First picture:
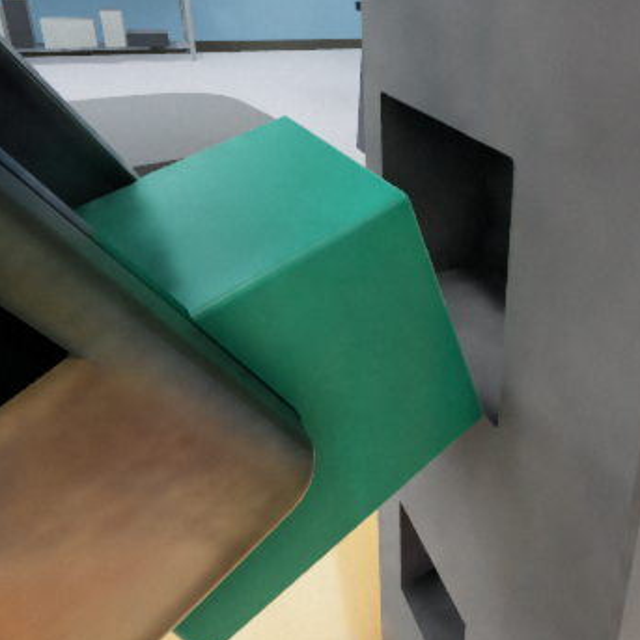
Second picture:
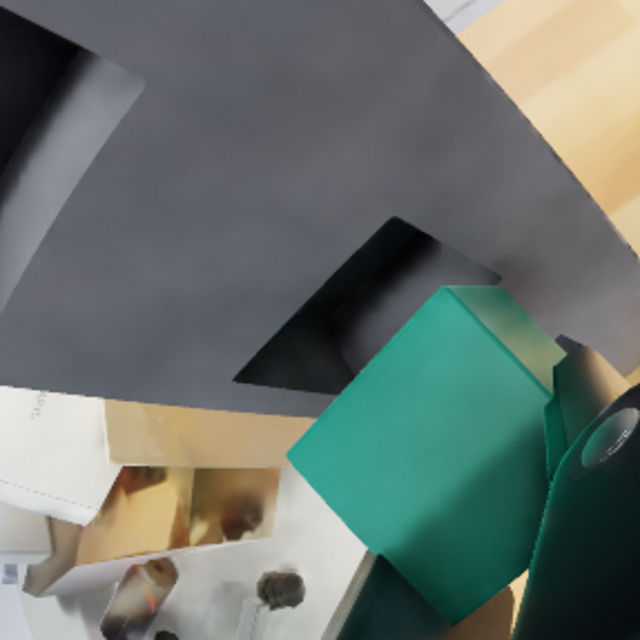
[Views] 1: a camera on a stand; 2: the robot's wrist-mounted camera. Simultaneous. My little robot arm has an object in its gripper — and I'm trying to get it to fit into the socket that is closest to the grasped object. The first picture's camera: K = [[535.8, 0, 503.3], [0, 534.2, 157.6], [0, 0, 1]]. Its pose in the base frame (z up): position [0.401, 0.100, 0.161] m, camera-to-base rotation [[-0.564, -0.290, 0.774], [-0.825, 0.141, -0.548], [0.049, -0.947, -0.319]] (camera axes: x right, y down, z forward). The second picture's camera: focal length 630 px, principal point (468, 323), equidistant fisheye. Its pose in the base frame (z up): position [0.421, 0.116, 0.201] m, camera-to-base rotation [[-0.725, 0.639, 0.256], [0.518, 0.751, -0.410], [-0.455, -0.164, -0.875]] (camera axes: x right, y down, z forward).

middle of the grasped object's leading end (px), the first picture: (380, 256)
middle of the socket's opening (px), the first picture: (432, 242)
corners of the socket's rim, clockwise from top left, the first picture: (380, 90), (514, 159), (497, 430), (384, 290)
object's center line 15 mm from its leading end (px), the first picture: (250, 337)
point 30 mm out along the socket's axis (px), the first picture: (131, 318)
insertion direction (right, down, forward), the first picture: [0.82, -0.14, 0.55]
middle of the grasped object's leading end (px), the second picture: (400, 361)
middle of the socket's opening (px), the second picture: (377, 325)
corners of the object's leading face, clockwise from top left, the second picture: (442, 282), (498, 283), (374, 411), (281, 456)
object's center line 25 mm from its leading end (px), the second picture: (530, 496)
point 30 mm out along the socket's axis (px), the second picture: (491, 509)
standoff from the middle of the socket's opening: 6.6 mm
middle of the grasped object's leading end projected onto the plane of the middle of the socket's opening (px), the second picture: (378, 323)
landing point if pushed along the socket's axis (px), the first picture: (433, 242)
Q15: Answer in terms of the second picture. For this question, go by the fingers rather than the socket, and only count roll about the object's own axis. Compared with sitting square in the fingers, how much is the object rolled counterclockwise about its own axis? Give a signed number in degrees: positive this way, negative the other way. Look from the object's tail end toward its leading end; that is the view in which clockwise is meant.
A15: -1
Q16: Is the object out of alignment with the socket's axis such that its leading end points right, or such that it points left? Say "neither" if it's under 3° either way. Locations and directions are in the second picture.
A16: left
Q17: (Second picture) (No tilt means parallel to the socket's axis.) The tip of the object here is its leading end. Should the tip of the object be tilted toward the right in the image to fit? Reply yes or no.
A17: yes
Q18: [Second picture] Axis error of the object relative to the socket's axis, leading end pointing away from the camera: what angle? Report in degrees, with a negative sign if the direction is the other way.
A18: -15
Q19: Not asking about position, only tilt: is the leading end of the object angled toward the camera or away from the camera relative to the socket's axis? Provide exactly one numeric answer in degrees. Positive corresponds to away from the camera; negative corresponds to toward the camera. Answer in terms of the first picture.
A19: -5
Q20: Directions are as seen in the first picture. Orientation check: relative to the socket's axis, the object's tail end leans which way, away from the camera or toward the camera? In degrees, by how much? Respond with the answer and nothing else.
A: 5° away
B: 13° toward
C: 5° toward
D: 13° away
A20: A
